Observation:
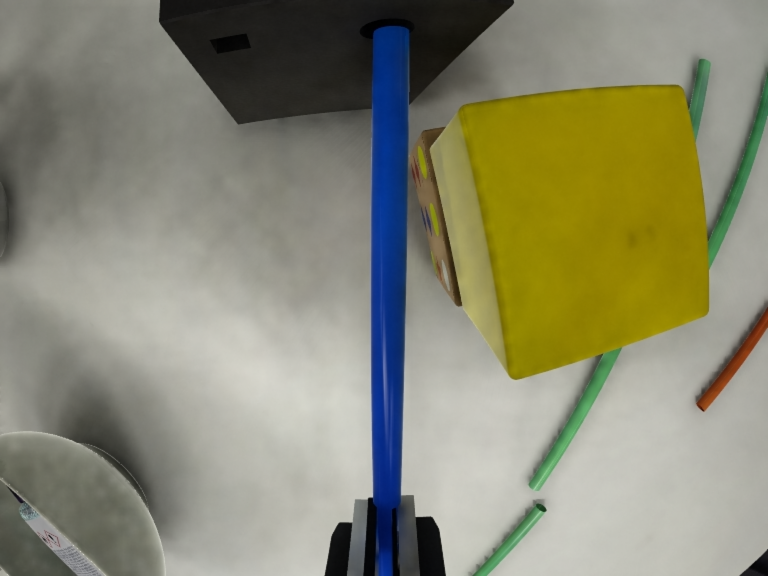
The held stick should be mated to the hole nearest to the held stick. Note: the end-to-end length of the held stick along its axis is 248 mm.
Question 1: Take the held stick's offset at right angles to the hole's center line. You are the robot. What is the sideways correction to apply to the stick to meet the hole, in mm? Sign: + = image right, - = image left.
-0.9 mm
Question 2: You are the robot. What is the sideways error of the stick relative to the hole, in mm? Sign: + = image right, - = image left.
+0.9 mm
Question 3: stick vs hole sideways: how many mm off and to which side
0.9 mm, right
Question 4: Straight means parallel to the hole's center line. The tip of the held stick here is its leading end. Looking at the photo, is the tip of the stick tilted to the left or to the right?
To the right.
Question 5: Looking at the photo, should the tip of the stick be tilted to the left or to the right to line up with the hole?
To the left.
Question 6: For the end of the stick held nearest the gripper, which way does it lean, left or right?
left
